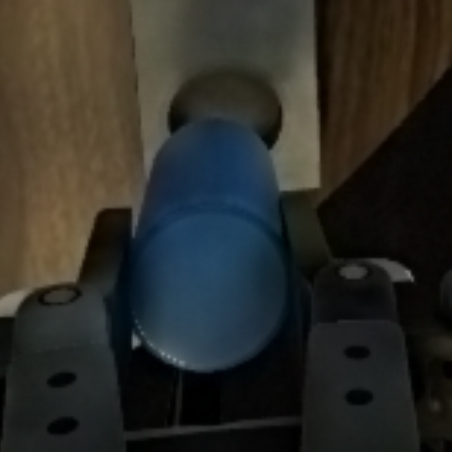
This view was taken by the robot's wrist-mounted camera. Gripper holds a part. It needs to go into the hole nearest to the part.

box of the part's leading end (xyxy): [150, 117, 275, 240]
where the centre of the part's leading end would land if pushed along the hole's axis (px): [215, 127]
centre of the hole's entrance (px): [225, 119]
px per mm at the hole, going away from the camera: 3.5
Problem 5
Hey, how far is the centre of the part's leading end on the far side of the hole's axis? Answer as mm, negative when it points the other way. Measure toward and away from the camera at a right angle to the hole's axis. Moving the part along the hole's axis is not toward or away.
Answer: 2.3
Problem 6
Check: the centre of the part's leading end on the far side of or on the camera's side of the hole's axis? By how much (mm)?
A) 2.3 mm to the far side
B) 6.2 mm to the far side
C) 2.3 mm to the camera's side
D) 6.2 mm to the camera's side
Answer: A
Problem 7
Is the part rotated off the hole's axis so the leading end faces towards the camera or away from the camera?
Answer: away
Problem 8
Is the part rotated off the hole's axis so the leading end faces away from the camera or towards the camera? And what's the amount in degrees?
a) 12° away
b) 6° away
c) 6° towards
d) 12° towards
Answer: a
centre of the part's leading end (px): [213, 178]
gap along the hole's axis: 25.7 mm
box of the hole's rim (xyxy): [167, 66, 282, 171]
